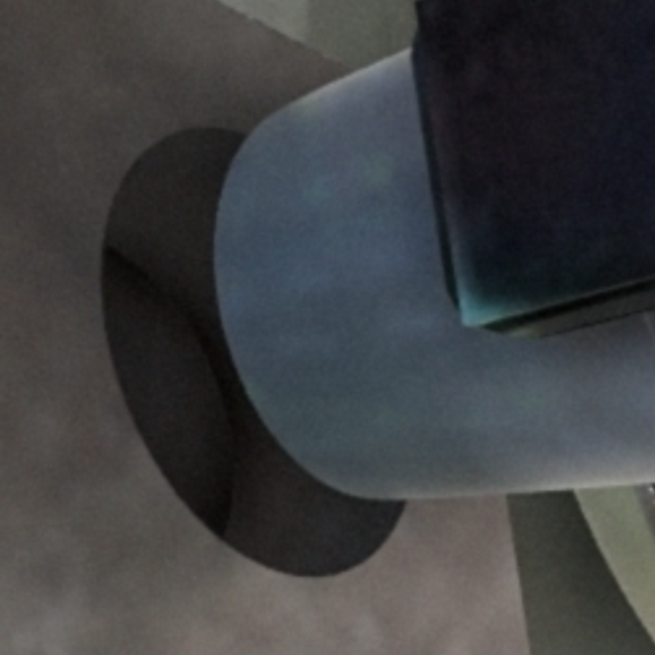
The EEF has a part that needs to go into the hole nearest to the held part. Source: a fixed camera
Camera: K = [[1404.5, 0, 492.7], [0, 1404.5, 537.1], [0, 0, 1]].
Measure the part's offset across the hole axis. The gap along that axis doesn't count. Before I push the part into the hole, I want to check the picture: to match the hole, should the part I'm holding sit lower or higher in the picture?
lower

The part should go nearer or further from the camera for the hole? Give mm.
Nearer, 9.5 mm.

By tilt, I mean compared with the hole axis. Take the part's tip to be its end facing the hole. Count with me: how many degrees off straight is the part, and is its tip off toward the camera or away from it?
3 degrees, away from the camera.

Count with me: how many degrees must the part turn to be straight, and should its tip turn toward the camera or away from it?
3 degrees, toward the camera.
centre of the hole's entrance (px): (280,351)
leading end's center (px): (346,305)
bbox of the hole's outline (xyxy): [101, 127, 418, 577]
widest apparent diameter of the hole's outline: 471 px
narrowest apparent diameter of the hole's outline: 285 px
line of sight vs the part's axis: 53 deg
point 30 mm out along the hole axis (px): (564,248)
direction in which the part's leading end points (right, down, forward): [-0.83, 0.10, 0.54]
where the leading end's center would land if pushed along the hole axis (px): (329,311)
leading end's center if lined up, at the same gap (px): (297,345)
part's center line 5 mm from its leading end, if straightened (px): (388,290)
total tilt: 6 deg
